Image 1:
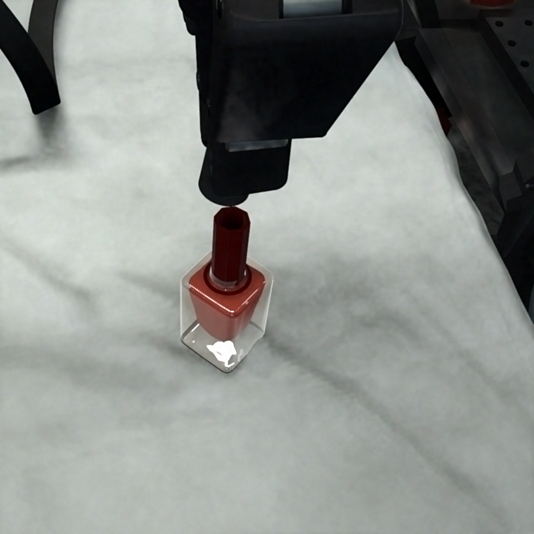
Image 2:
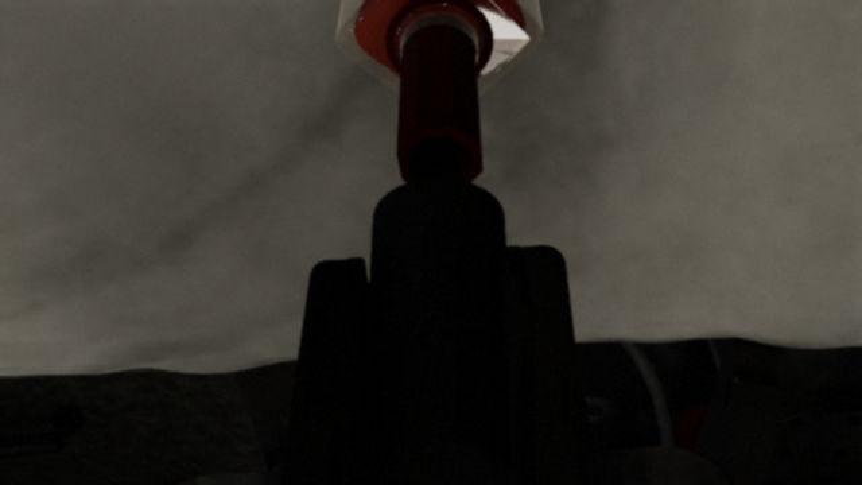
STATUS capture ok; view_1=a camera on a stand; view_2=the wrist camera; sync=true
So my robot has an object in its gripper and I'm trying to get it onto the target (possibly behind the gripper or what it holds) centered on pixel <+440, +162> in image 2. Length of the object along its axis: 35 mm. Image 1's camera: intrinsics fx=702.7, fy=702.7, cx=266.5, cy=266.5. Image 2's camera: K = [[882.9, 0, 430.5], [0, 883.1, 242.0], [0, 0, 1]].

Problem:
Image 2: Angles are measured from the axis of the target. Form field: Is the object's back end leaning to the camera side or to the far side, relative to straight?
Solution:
The back end leans 9° to the far side.

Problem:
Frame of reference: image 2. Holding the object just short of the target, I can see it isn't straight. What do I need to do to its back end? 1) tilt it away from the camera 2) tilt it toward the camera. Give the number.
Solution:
2

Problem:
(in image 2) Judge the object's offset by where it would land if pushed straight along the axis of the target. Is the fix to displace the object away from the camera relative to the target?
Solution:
Yes

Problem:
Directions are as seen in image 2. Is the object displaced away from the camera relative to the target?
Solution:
No

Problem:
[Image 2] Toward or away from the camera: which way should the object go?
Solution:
Away from the camera
